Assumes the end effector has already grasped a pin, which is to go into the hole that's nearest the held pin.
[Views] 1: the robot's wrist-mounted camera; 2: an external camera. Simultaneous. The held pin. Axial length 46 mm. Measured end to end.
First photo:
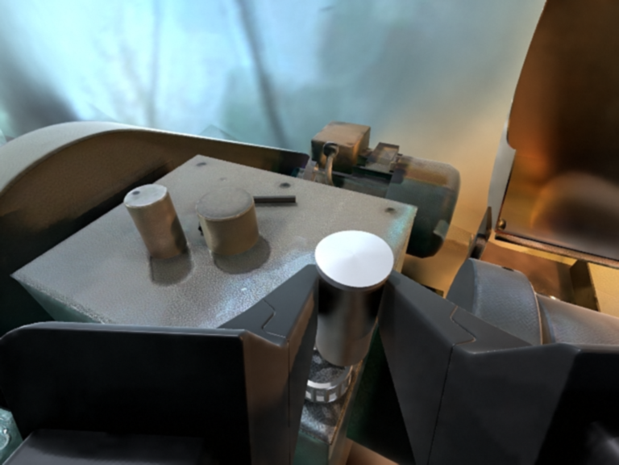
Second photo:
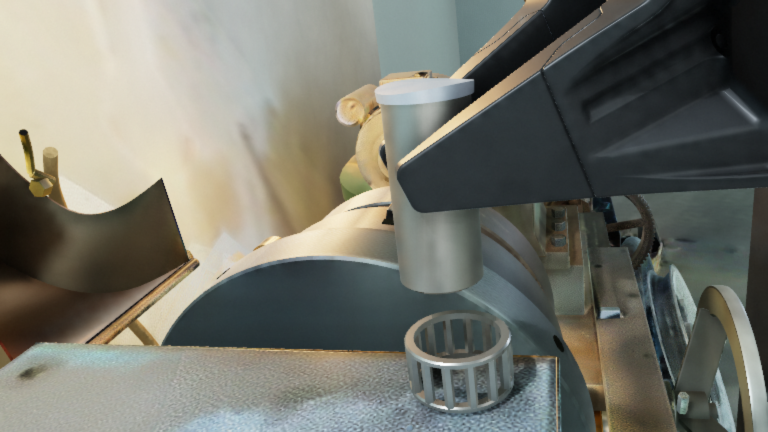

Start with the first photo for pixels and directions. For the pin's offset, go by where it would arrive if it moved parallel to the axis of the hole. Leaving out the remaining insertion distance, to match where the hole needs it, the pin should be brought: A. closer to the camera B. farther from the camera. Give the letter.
A
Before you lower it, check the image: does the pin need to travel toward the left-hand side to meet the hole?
Yes
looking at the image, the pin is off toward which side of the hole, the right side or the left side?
the right side
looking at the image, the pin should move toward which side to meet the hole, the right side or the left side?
the left side
